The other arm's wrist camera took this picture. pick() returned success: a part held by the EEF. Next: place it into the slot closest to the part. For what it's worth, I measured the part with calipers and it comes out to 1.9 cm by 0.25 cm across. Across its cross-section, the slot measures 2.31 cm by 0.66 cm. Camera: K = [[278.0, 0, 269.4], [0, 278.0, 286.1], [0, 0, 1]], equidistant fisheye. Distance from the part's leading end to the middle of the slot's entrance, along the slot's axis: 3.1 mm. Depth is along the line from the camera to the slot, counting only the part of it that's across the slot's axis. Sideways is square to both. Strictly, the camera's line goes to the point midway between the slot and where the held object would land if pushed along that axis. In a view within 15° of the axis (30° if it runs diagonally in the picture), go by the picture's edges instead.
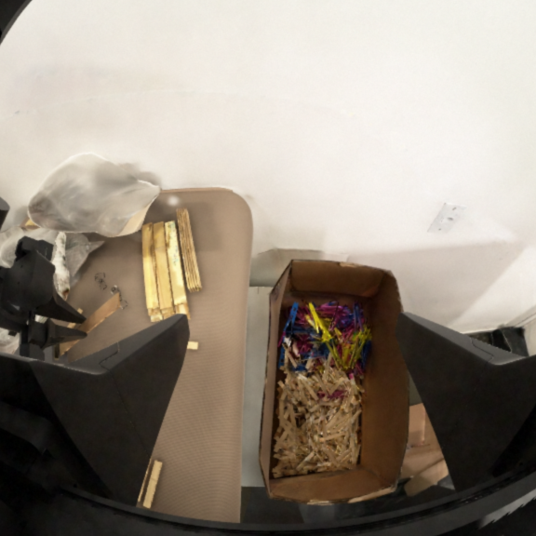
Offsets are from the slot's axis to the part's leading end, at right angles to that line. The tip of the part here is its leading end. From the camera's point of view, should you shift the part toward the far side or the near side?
The near side

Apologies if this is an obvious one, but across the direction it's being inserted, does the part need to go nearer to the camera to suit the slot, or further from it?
nearer

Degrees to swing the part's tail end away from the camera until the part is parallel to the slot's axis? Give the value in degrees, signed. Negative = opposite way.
-1

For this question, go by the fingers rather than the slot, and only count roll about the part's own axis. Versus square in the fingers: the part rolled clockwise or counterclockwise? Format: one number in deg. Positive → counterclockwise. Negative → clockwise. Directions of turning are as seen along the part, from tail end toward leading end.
1

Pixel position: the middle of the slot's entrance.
[56, 351]

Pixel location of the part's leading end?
[60, 350]

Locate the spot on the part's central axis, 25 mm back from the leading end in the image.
[66, 344]

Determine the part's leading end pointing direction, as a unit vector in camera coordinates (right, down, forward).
[-0.84, 0.48, 0.24]

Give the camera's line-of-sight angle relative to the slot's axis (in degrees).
31

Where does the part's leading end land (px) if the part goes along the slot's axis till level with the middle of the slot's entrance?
[59, 350]
